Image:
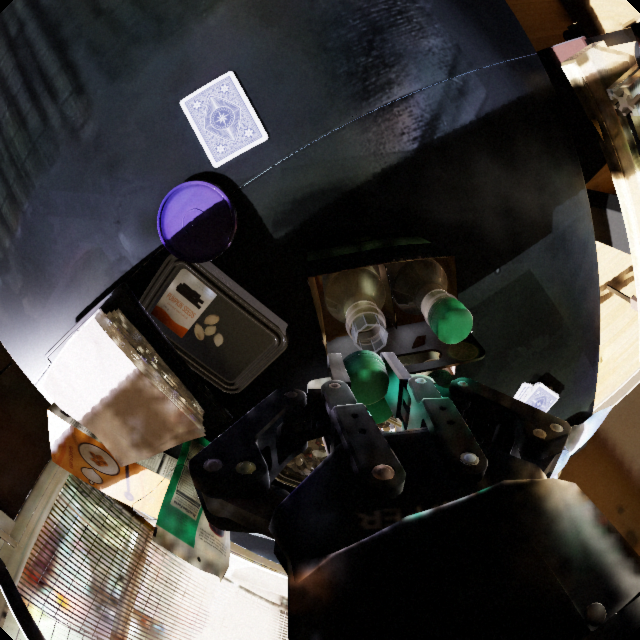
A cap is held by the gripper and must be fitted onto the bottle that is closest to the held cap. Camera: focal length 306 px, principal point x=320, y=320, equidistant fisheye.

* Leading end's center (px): x=361, y=368
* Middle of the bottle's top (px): x=371, y=338
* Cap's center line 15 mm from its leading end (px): x=366, y=385
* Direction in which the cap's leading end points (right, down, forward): [-0.06, -0.47, 0.88]
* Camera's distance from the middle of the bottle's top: 17.9 cm
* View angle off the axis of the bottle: 32 degrees
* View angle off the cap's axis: 39 degrees
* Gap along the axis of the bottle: 13.8 mm
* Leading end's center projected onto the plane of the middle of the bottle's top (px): x=357, y=355
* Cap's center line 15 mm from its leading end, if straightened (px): x=365, y=385
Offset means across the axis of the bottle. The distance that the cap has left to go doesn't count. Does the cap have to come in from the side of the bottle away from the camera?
Yes
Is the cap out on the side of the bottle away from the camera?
Yes
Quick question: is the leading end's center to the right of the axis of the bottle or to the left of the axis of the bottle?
Left
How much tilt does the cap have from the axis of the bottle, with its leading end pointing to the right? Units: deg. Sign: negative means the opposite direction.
-1
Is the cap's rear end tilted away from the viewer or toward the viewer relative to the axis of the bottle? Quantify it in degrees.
Away, 2 degrees
